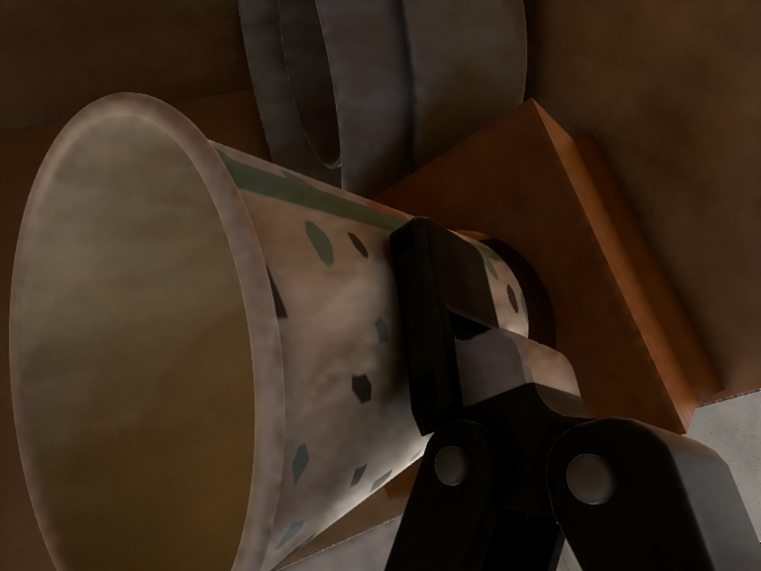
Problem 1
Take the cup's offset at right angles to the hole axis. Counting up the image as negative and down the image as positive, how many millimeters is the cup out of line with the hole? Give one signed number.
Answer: -3.5 mm
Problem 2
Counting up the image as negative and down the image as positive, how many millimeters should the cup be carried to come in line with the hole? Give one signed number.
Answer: +3.5 mm
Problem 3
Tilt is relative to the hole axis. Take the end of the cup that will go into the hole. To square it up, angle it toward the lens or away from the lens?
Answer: Away from the lens
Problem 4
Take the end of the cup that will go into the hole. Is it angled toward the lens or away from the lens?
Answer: Toward the lens
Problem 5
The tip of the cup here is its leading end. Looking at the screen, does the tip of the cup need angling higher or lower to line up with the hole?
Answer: Lower
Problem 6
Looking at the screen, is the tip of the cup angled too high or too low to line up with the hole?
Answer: Too high
